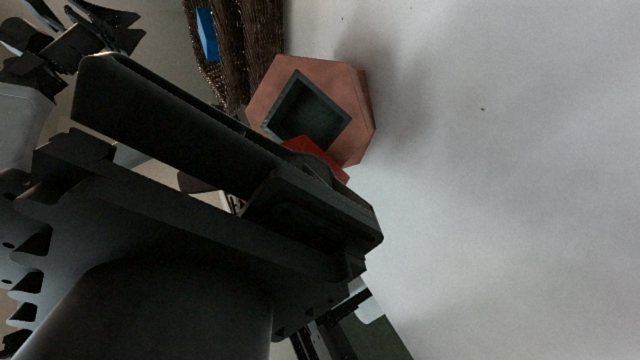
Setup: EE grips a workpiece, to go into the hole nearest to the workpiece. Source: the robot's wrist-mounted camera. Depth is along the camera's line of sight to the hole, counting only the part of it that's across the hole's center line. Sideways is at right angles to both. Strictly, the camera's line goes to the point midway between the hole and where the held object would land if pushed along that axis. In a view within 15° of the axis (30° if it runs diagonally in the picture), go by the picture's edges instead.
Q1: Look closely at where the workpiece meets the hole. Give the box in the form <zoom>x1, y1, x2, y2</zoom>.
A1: <zoom>160, 0, 470, 310</zoom>
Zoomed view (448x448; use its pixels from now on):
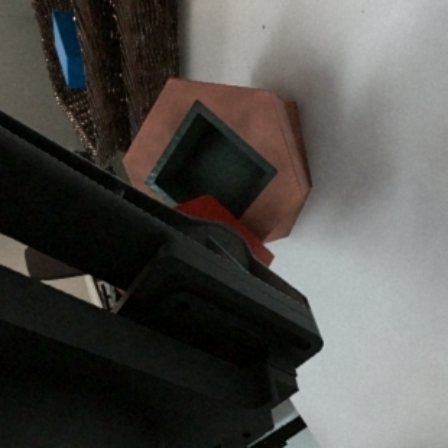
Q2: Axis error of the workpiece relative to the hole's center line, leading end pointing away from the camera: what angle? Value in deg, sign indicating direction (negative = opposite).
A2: 0
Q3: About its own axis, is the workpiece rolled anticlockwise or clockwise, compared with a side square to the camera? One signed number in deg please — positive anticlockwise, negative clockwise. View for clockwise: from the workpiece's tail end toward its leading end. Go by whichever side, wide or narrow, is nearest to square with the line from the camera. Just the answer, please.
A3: +6
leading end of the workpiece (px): [215, 254]
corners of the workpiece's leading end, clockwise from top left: [209, 192], [276, 255], [221, 309], [161, 253]
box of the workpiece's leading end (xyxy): [161, 192, 276, 309]
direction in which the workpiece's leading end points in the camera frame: [0.30, -0.31, 0.90]
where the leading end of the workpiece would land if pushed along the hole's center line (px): [223, 247]
